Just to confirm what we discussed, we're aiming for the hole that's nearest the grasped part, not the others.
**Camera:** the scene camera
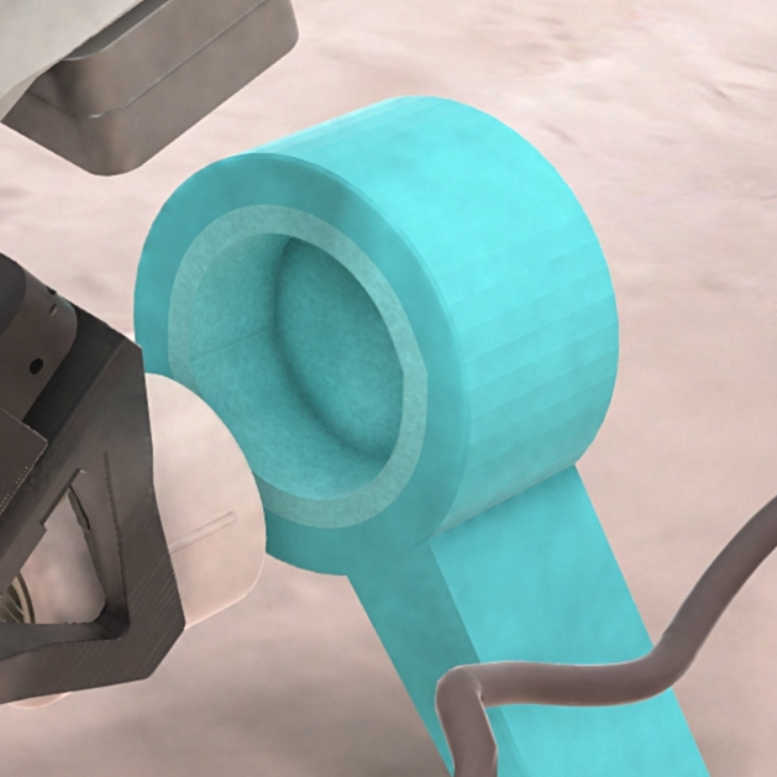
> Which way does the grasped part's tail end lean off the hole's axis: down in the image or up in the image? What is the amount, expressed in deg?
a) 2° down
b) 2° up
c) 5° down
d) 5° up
a
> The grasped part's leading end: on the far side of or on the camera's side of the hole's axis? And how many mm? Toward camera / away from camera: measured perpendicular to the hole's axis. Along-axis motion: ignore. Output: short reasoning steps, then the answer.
Leading end at (184, 487), hole at (294, 367)
Gap along the axis ≈ 9.4 mm
Pushed straight in, it lands at (222, 470)
Its miss has a component of 107.4 px away from the camera
Scale that way ≈ 4.24 px/mm
Offset = 107.4 / 4.24 = 25.3 mm
=> 25.3 mm to the far side
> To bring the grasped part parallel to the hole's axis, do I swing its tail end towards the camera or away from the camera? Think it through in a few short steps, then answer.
If it were straight, the grasped part would be seen about 47° from end-on
It's seen about 57° from end-on
Its tail end leans 57 - 47 = 10° away from the camera, so its leading end points towards the camera
=> Towards
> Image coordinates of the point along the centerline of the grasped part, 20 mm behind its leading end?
(92, 534)
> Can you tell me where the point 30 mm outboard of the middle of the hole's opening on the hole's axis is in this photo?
(170, 421)
